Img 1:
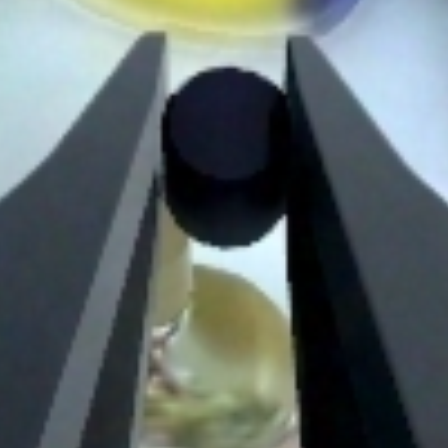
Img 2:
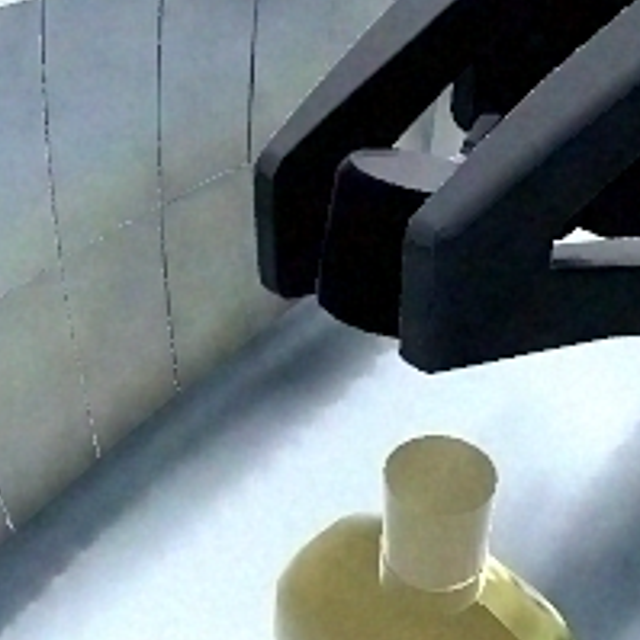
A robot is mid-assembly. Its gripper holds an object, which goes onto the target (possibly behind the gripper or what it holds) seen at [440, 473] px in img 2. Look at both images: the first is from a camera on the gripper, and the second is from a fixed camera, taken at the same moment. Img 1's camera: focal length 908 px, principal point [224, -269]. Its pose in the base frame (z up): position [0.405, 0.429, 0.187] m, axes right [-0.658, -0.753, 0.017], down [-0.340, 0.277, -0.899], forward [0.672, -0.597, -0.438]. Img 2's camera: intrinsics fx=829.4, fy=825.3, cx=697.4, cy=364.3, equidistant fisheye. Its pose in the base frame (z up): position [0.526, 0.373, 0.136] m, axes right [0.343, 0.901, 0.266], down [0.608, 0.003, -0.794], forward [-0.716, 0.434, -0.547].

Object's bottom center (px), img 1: [226, 184]
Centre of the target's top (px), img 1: [147, 228]
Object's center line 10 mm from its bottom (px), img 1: [228, 139]
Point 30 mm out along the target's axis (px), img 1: [141, 55]
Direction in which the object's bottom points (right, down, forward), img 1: [-0.01, 0.80, 0.60]
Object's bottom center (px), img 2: [390, 306]
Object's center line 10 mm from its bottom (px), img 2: [410, 210]
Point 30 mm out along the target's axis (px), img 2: [475, 199]
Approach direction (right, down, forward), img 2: [-0.27, 0.79, 0.55]
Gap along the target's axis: 13.4 mm
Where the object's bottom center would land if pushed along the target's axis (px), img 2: [383, 412]
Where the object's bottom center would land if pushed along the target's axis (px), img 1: [224, 257]
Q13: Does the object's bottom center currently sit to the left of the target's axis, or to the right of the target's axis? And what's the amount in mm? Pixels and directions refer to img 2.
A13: 6.3 mm left
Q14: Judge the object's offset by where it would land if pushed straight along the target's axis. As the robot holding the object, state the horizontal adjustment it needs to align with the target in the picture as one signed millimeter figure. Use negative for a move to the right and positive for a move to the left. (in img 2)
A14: -6.3 mm
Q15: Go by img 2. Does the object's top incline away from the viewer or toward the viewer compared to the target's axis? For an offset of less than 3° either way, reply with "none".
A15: Away
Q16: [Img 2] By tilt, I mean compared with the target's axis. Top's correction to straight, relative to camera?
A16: 9° toward the camera.
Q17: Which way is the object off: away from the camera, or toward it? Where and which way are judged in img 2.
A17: away
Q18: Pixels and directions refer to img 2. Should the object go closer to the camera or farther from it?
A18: Closer
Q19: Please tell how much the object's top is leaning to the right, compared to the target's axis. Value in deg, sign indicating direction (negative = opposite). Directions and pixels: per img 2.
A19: 6
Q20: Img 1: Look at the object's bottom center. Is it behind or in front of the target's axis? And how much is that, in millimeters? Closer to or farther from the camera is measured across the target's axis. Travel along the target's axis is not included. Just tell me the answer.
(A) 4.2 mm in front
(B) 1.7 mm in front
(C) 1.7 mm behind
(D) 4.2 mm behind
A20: A
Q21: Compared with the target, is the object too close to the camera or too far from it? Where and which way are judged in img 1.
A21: Too close
